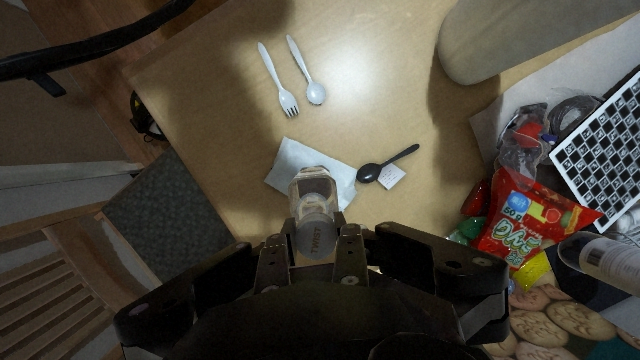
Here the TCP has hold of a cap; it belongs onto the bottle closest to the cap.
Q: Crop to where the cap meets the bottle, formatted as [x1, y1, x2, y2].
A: [270, 180, 370, 280]
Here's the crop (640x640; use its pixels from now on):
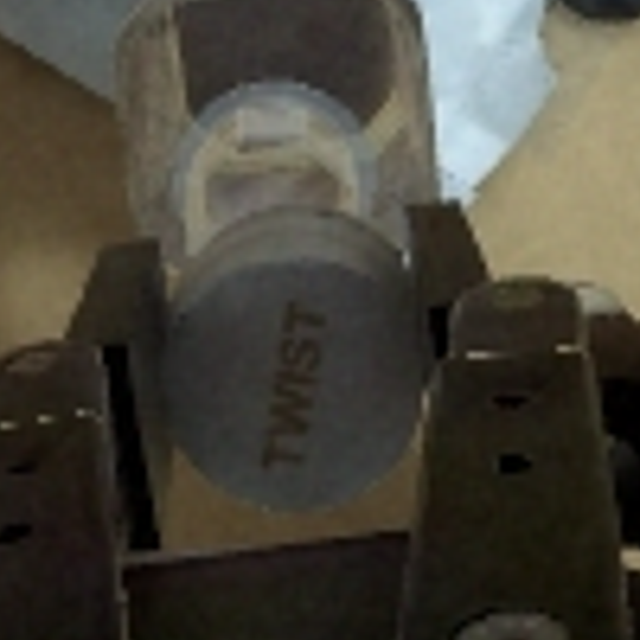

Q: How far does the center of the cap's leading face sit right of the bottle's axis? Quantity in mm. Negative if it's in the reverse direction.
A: +4

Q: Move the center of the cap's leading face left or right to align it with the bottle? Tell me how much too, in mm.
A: Left, 4 mm

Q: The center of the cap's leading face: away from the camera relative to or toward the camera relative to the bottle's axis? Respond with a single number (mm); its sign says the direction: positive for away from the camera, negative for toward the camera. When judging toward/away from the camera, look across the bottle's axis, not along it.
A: +6

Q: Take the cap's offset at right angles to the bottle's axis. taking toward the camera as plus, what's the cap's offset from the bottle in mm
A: -6 mm

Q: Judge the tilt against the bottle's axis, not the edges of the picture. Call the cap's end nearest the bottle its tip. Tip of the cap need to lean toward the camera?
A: Yes

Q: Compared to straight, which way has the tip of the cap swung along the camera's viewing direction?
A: Away from the camera

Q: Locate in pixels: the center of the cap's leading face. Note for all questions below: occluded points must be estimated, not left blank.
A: (297, 327)

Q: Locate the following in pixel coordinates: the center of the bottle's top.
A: (270, 219)

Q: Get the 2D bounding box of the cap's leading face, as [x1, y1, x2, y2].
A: [170, 204, 422, 450]

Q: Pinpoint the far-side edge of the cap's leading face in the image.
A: (293, 451)

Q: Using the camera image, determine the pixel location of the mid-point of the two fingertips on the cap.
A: (291, 296)

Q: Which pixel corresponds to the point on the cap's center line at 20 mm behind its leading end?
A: (296, 384)

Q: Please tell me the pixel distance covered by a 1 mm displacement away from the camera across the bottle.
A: 6.6

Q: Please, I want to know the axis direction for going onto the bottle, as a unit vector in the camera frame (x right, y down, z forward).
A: [-0.02, -0.14, 0.99]

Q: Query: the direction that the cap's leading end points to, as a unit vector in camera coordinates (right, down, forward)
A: [-0.01, -0.07, 1.00]

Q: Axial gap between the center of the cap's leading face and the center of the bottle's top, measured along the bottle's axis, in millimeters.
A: Hard to tell from this far: about 22 to 43 mm. A closer look would settle it.

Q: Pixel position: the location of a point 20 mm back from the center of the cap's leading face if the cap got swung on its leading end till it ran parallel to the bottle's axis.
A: (297, 396)

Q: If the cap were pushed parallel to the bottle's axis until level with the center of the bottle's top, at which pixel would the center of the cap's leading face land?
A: (296, 256)
